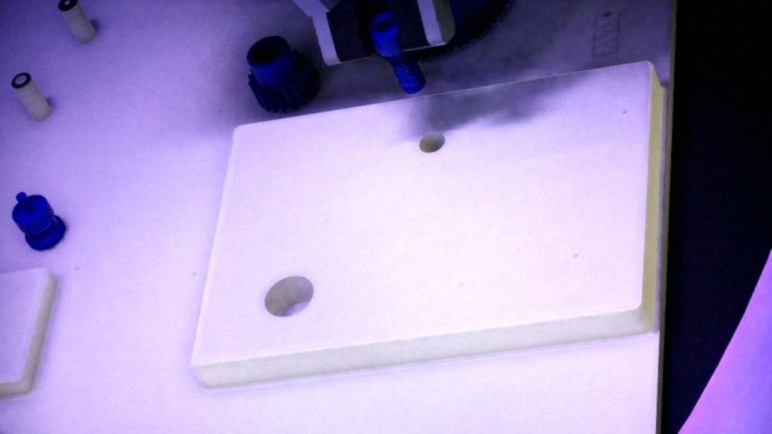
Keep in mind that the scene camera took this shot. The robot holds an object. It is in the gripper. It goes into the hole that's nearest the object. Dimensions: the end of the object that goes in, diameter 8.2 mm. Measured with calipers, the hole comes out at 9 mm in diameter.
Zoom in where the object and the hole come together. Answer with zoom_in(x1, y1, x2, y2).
zoom_in(310, 0, 480, 170)
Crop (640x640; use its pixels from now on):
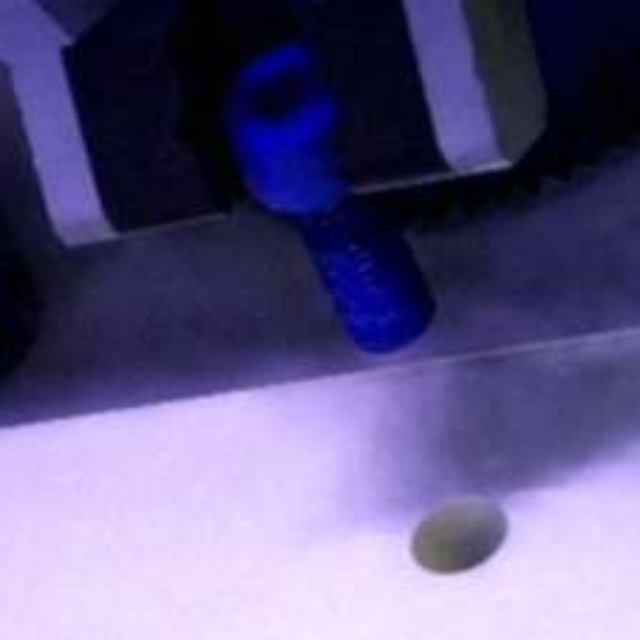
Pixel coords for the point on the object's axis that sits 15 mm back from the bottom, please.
(335, 202)
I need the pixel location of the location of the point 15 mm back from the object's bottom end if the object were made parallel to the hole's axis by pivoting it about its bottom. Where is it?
(337, 201)
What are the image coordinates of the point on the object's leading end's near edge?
(405, 348)
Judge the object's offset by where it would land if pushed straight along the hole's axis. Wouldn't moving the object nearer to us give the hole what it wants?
Yes
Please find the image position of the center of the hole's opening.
(458, 534)
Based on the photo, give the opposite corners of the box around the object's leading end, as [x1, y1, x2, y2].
[347, 284, 436, 354]
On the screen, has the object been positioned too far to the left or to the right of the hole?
It has been positioned too far to the right.
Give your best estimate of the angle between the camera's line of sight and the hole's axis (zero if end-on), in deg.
47
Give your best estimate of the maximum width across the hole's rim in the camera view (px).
100
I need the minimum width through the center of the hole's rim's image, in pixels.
69
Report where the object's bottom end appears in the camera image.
(391, 319)
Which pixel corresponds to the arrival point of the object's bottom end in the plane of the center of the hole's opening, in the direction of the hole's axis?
(479, 507)
